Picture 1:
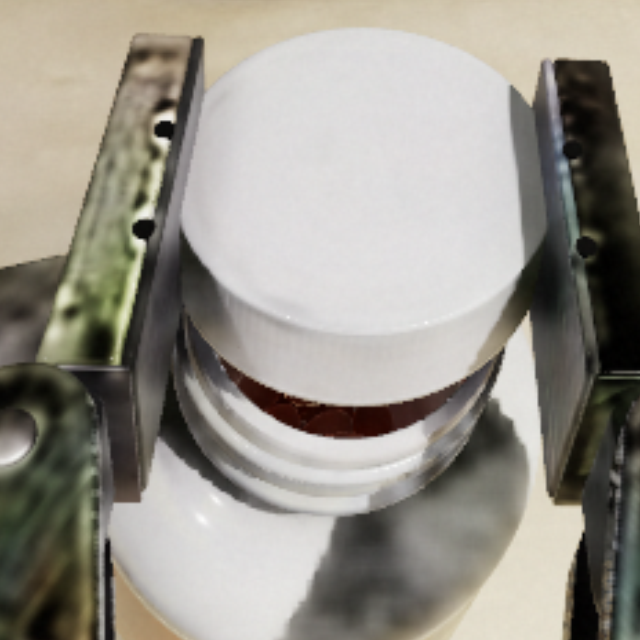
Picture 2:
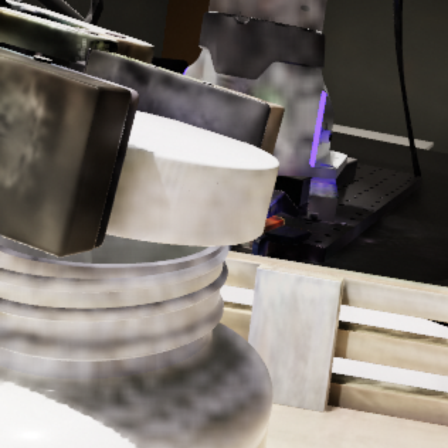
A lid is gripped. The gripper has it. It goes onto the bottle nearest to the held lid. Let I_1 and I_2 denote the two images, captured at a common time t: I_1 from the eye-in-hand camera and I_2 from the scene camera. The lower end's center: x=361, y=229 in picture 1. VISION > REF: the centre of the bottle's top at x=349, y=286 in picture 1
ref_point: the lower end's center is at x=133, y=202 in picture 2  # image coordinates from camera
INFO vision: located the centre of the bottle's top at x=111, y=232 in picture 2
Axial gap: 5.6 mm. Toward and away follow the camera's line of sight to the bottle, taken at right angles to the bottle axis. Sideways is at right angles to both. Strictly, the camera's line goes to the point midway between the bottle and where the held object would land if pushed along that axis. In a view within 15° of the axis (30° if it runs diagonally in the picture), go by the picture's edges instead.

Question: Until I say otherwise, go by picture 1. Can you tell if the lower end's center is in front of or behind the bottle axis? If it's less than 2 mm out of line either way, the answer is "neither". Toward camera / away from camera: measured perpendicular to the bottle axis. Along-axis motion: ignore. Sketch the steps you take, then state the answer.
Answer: Picture 1: lower end at x=361, y=229, bottle at x=349, y=286
Picture 2: lower end at x=133, y=202, bottle at x=111, y=232
Let g be the gap along the axis, d the offset away from picture 1's camera, and s the offset to the right in picture 1
s ≈ -0.4 mm
In picture 1 it looks 5.8 mm out along the axis: 0.48 g + 0.88 d = 5.8
In picture 2 it looks 4.7 mm out along the axis: 0.96 g - 0.2 d - 0.19 s = 4.7
Solving: g = 5.6 mm, d = 3.6 mm
Answer: behind
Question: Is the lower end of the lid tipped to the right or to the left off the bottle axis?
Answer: right
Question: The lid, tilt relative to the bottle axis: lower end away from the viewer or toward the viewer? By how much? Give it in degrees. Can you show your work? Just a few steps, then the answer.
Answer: Lower end at x=361, y=229
10 mm back along its center line: x=367, y=168
If it were straight, that would be at x=375, y=178
The difference has a component of 8.4 px away from the viewer
At about 8.39 px/mm, that's 8.4 / 8.39 = 1.0 mm
Its top leans asin(1.0 / 10) = 6° that way, so its lower end points toward the viewer
Answer: 6° toward
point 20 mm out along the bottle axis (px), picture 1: x=377, y=185
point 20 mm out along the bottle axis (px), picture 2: x=122, y=106
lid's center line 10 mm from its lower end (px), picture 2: x=149, y=140
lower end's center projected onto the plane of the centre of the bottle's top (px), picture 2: x=130, y=237
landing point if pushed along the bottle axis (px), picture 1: x=354, y=256
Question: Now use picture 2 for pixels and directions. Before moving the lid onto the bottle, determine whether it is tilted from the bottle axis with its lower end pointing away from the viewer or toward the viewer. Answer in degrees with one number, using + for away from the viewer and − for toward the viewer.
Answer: 0
